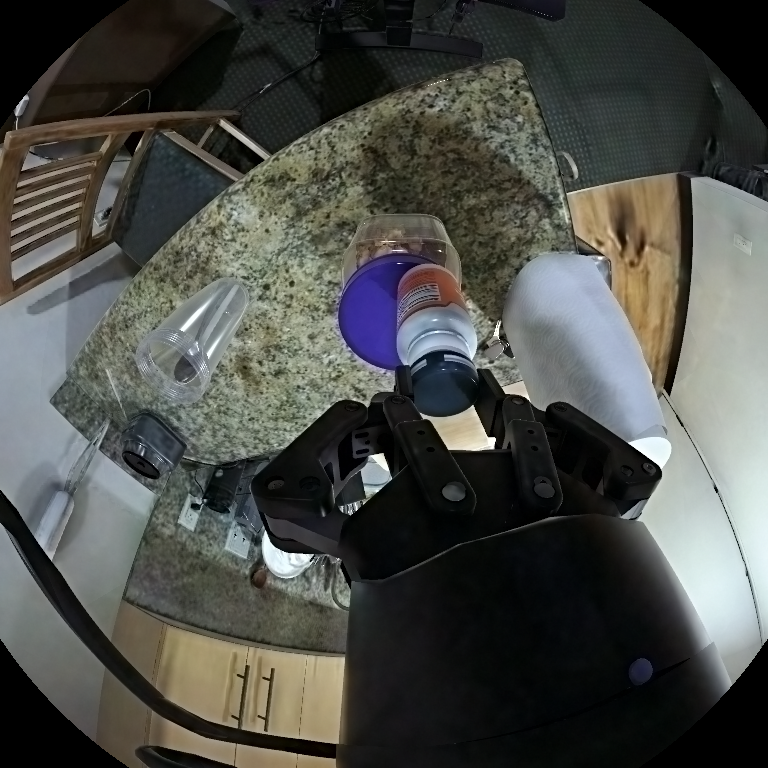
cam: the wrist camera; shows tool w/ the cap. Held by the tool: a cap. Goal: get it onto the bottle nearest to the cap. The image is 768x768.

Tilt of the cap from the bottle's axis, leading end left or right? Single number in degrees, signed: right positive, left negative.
-0.6
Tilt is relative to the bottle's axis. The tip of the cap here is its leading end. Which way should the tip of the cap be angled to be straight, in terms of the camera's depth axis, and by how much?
Away from the camera, 4.6°
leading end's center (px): (441, 376)
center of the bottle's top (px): (441, 371)
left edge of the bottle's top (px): (408, 376)
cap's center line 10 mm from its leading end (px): (443, 390)
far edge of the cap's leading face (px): (444, 399)
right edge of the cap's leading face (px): (476, 371)
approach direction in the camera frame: [0.05, -0.68, 0.74]
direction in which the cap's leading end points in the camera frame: [0.02, -0.73, 0.68]
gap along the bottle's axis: 4.4 mm
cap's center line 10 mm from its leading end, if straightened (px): (443, 389)
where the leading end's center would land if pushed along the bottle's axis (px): (441, 371)
